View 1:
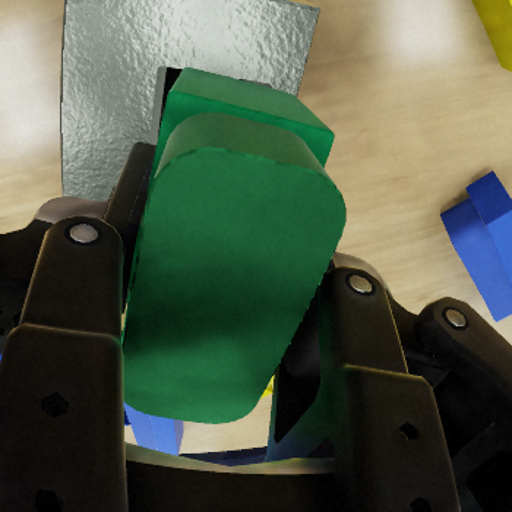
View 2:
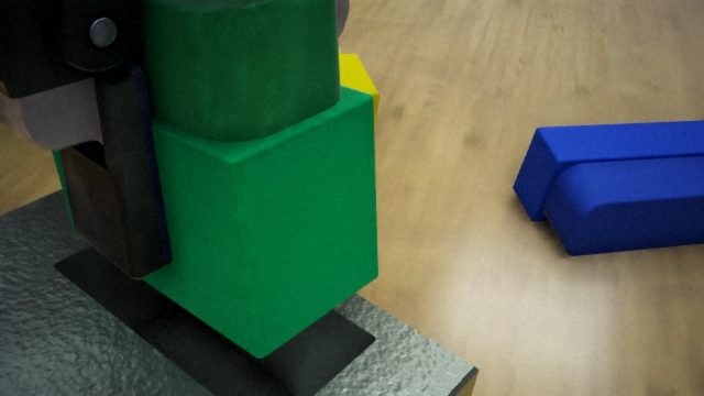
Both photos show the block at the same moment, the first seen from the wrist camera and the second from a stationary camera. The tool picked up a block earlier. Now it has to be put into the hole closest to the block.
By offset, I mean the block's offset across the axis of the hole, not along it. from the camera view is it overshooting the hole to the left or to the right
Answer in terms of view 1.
to the right
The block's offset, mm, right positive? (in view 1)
4.4 mm
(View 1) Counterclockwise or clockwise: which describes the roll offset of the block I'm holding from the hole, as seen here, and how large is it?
Clockwise, 4°.
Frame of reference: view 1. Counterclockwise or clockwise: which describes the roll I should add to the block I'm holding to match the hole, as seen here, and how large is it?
Counterclockwise, 4°.
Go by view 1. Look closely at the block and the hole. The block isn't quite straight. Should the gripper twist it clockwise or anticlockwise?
anticlockwise
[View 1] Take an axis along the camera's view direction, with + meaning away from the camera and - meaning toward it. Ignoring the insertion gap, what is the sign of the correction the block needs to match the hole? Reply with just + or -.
+
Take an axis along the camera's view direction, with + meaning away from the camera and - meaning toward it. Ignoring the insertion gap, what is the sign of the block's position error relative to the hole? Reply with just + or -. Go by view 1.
-
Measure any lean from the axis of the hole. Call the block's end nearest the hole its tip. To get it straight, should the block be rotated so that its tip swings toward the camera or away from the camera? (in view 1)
Toward the camera
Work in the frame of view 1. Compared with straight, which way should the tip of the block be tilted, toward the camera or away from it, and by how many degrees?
Toward the camera, 9°
